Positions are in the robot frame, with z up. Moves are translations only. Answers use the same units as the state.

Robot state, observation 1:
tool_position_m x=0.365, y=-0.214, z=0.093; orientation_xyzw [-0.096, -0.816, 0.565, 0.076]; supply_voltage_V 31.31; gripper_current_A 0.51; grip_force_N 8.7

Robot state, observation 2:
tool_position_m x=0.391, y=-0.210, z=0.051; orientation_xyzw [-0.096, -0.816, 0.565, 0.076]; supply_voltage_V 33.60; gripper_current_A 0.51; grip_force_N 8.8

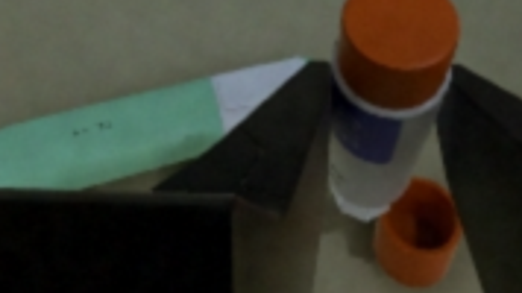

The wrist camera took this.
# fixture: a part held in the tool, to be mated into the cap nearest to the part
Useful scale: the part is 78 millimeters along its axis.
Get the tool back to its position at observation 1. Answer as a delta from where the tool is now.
x=-0.026, y=-0.004, z=0.042

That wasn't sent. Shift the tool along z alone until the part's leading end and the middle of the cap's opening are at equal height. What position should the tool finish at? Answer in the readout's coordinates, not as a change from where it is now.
x=0.391, y=-0.210, z=0.045
